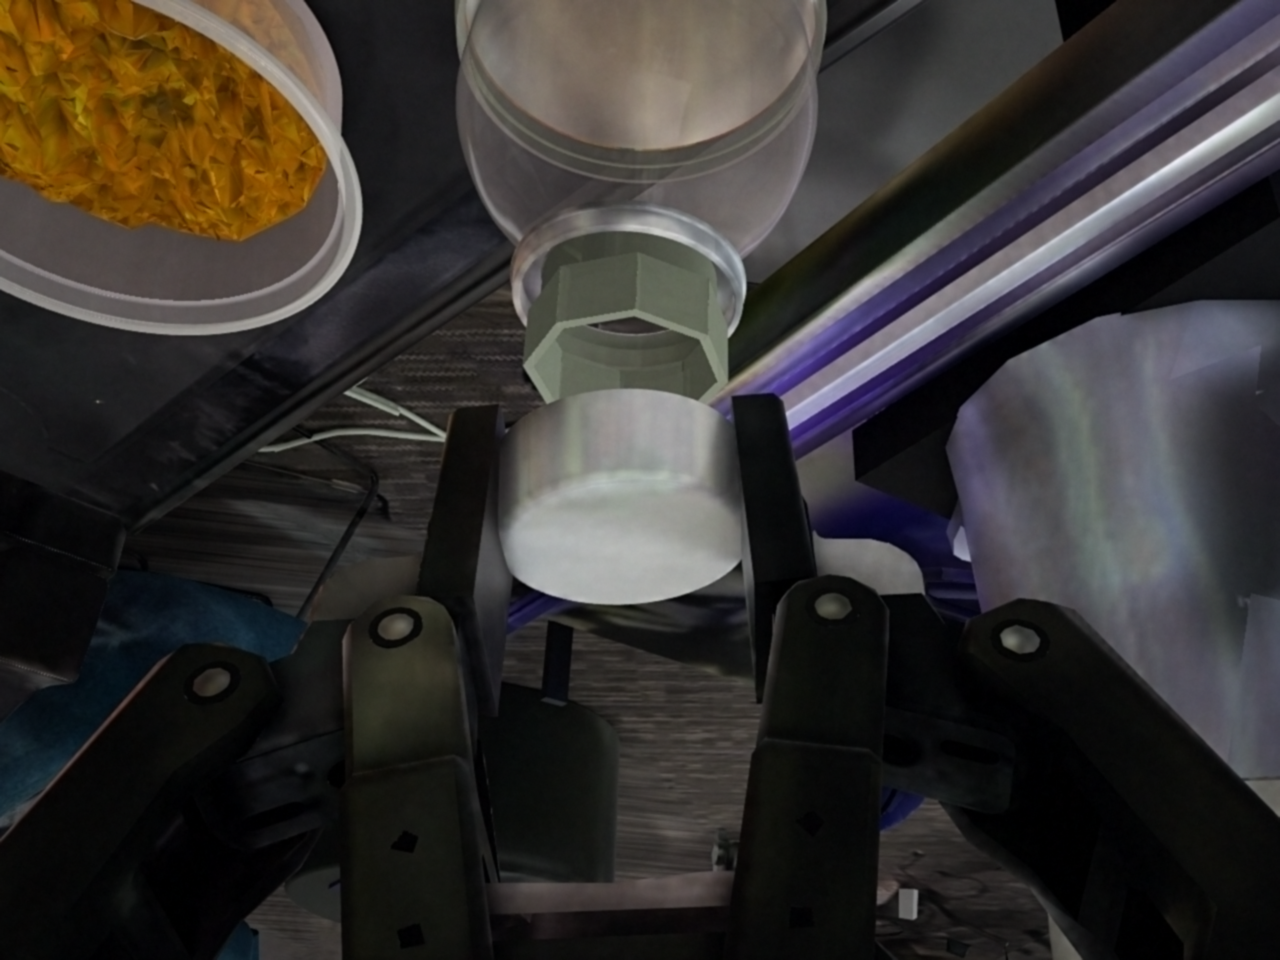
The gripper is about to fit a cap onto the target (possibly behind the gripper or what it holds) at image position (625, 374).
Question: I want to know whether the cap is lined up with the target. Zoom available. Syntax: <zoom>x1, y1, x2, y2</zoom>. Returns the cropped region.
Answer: <zoom>450, 170, 800, 520</zoom>
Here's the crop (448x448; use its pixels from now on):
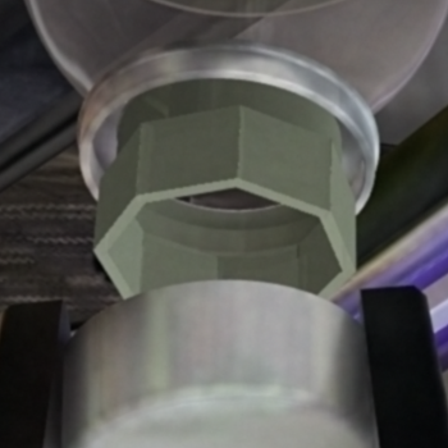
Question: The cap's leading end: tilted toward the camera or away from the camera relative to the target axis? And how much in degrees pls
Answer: Away, 1°
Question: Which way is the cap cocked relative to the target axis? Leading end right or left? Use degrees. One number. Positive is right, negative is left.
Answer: -5
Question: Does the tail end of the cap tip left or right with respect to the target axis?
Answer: Right
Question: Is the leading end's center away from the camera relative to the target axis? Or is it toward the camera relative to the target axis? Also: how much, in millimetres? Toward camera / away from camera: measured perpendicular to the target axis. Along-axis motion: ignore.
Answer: Away, 1.6 mm
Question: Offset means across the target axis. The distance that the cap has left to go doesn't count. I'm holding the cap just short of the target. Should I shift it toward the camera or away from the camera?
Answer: I should shift it toward the camera.
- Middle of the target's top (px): (225, 261)
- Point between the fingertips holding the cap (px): (220, 362)
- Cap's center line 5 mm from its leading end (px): (220, 413)
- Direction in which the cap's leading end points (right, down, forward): [-0.05, -0.85, 0.53]
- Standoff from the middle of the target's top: 13.8 mm
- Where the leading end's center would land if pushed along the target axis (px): (223, 269)
